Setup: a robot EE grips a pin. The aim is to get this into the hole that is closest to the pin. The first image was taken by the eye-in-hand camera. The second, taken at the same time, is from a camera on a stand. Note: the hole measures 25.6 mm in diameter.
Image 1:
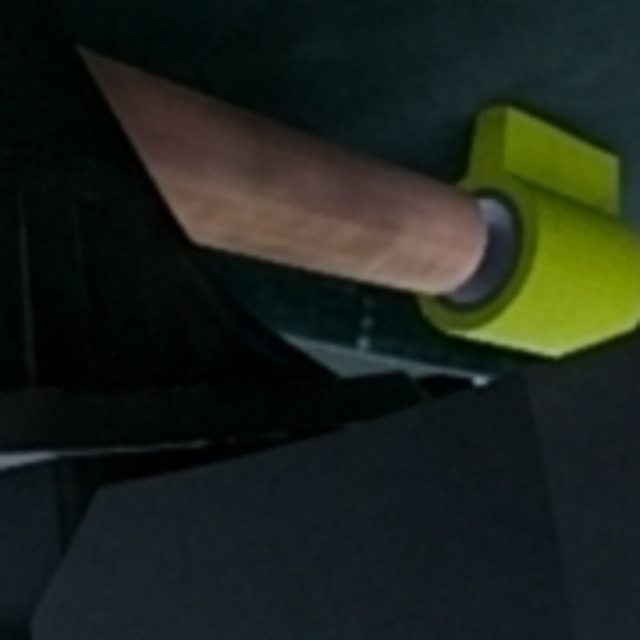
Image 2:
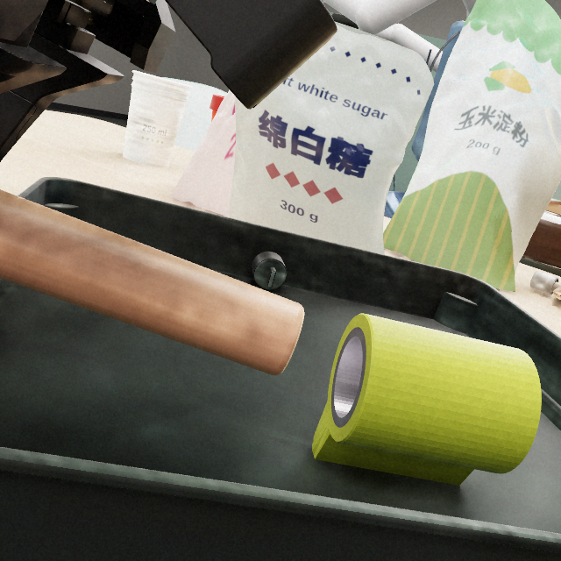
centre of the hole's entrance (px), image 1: [473, 250]
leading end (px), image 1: [446, 241]
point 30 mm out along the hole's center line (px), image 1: [389, 222]
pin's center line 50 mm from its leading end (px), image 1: [297, 199]
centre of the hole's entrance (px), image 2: [347, 376]
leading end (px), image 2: [292, 341]
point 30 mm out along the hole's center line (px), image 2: [255, 357]
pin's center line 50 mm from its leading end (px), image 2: [141, 286]
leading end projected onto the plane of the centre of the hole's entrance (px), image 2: [348, 353]
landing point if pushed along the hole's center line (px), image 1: [496, 257]

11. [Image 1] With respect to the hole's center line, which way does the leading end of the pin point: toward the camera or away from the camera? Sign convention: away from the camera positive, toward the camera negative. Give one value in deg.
8.3

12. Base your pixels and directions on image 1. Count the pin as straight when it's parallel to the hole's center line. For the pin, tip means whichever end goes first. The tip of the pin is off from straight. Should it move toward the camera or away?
toward

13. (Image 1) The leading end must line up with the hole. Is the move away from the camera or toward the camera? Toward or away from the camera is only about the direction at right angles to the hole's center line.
away

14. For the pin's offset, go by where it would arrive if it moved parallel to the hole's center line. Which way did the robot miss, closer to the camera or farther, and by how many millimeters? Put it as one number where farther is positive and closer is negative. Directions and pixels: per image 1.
-8.3 mm

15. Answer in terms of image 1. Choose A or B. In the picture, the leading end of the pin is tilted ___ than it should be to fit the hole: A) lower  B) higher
B

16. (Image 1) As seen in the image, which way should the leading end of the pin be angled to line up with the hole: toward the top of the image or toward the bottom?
bottom
